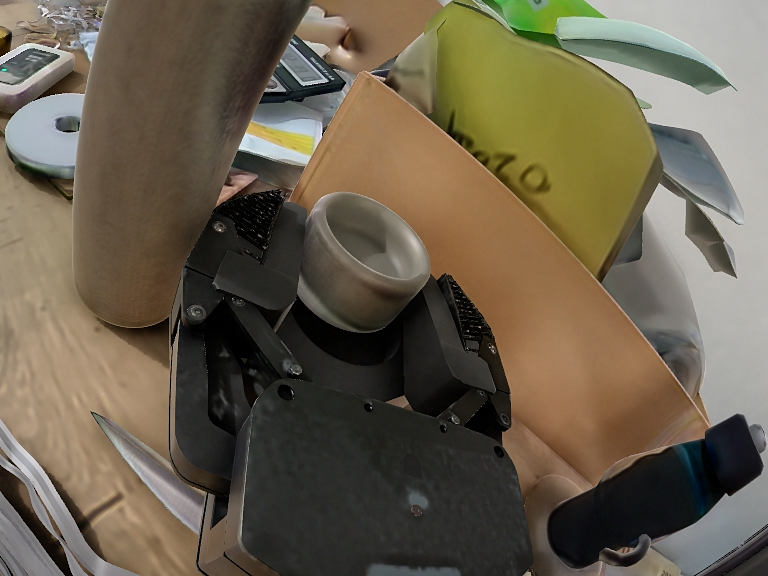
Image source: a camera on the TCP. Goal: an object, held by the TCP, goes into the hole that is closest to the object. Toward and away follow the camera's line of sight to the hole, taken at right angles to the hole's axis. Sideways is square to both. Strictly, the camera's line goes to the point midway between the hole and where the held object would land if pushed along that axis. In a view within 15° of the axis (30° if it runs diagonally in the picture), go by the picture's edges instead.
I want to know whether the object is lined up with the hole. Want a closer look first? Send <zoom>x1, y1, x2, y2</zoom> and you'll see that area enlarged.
<zoom>230, 190, 480, 440</zoom>
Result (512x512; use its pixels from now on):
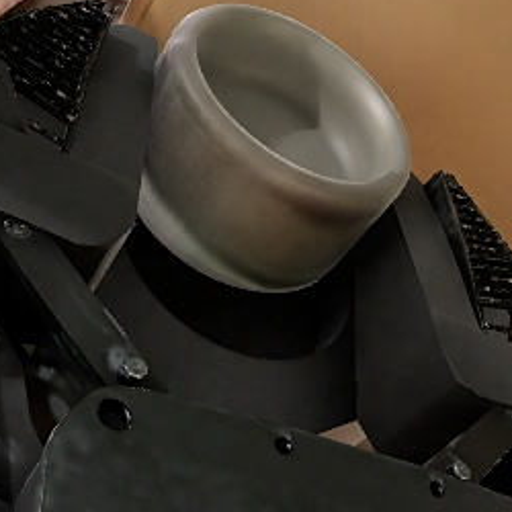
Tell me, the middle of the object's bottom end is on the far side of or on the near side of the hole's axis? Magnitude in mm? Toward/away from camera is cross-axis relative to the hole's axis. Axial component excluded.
10.5 mm to the far side
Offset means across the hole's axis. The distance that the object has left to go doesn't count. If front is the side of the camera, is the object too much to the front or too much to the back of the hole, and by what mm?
Too much to the back, 10.5 mm.
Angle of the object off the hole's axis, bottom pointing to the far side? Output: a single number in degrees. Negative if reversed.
0
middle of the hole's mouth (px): [240, 243]
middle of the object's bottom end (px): [227, 195]
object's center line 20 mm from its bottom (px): [267, 140]
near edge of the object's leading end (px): [174, 261]
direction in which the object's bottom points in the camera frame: [-0.52, 0.63, 0.57]
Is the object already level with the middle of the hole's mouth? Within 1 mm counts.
yes
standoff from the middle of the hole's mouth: 0.8 mm
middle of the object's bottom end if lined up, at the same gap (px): [242, 241]
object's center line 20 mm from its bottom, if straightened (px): [267, 141]
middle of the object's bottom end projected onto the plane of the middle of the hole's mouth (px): [226, 197]
